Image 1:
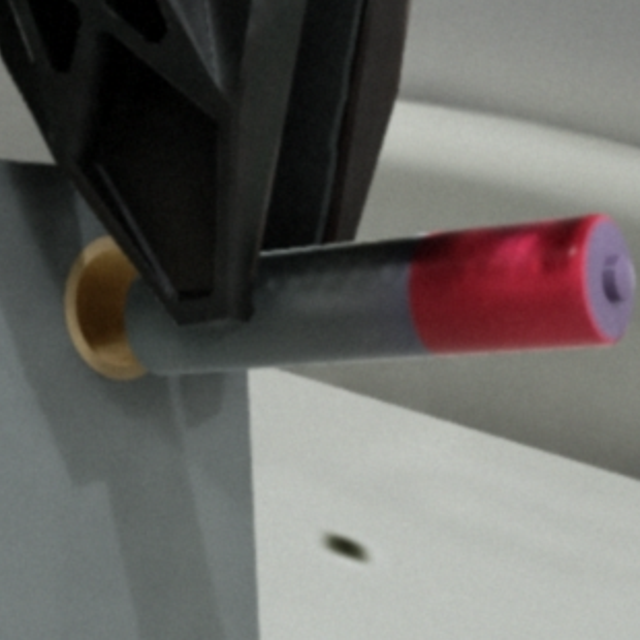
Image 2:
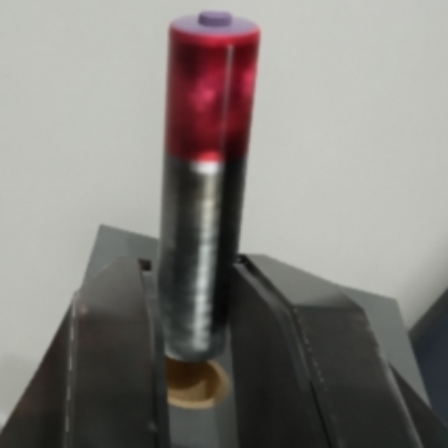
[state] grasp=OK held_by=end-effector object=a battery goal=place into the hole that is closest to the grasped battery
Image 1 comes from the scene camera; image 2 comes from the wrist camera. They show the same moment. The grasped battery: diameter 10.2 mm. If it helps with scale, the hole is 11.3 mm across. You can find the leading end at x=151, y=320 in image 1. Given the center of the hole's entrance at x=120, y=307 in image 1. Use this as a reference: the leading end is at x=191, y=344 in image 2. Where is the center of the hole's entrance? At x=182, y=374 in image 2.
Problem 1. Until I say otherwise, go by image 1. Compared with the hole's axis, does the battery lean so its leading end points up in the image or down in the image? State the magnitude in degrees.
1° up
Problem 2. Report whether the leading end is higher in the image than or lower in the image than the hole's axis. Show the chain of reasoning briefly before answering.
Leading end at x=151, y=320, hole at x=120, y=307
Gap along the axis ≈ 4.3 mm
Pushed straight in, it lands at x=120, y=324
Its miss has a component of 16.8 px down in the image
Scale that way ≈ 10.44 px/mm
Offset = 16.8 / 10.44 = 1.6 mm
Final answer: Lower
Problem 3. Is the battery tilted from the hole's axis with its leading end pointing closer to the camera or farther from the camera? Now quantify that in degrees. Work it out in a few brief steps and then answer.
Leading end at x=151, y=320
30 mm back along its center line: x=450, y=293
If it were straight, that would be at x=407, y=291
The difference has a component of 48.7 px farther from the camera
At about 8.0 px/mm, that's 48.7 / 8.0 = 6.1 mm
Its rear end leans asin(6.1 / 30) = 12° that way, so its leading end points closer to the camera
Final answer: 12° closer
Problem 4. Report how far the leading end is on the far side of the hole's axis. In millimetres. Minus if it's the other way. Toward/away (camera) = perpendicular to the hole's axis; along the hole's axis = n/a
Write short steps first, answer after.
Image 1: leading end at x=151, y=320, hole at x=120, y=307
Image 2: leading end at x=191, y=344, hole at x=182, y=374
Let g be the gap along the axis, d the offset away from image 1's camera, and s the offset downward in image 1
s ≈ 1.6 mm
In image 1 it looks 2.7 mm out along the axis: 0.67 g + 0.74 d - 0.01 s = 2.7
In image 2 it looks 4.4 mm out along the axis: 0.8 g - 0.14 d + 0.58 s = 4.4
Solving: g = 4.3 mm, d = -0.2 mm
Final answer: -0.2
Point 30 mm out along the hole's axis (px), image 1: x=365, y=276
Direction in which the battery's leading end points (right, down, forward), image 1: [-0.73, 0.05, 0.69]
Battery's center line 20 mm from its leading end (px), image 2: x=201, y=213
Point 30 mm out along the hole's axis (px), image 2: x=245, y=183
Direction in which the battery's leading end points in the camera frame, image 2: [-0.02, 0.85, 0.53]
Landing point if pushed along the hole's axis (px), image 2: x=183, y=367
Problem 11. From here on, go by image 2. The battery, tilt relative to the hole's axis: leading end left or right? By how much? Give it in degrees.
12° right
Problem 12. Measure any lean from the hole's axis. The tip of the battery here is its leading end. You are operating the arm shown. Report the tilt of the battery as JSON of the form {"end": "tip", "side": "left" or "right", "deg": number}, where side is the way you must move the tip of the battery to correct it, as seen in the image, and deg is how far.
{"end": "tip", "side": "left", "deg": 12}
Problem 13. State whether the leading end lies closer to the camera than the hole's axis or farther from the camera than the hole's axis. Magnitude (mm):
1.6 mm farther
